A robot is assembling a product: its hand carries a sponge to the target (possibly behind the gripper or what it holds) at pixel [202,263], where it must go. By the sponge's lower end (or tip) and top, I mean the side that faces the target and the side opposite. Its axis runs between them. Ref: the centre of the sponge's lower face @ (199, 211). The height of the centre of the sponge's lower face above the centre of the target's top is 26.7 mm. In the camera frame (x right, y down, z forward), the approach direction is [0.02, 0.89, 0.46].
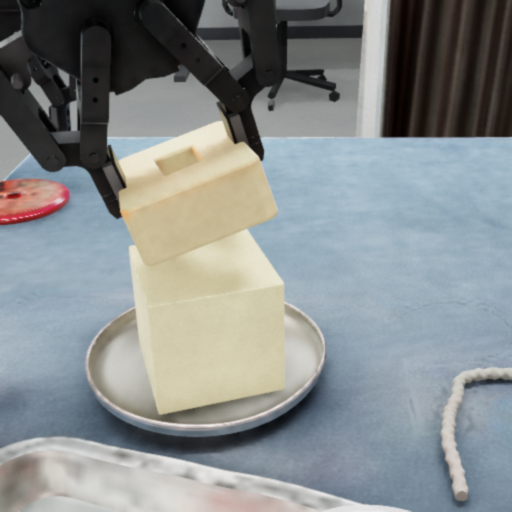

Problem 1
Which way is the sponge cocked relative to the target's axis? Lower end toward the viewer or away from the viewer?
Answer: toward
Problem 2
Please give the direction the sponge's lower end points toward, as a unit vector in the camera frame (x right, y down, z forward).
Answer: [0.33, 0.86, 0.40]
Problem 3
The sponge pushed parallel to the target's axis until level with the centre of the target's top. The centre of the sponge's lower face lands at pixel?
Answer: (202, 256)
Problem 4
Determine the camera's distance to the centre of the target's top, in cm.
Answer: 38.3 cm
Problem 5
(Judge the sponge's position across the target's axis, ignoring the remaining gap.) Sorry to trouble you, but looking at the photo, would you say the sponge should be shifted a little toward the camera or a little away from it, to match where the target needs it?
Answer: toward
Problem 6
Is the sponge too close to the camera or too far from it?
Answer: Too far
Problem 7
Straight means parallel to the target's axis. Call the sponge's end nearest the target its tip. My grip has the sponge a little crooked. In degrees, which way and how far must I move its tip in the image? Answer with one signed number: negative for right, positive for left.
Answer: 18°
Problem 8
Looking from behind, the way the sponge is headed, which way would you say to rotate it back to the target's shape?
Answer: Counterclockwise.
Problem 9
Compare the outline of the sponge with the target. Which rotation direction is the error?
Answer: Clockwise
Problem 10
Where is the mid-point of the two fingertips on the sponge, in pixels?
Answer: (190, 188)
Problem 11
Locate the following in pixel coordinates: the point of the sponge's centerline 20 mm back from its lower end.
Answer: (186, 177)
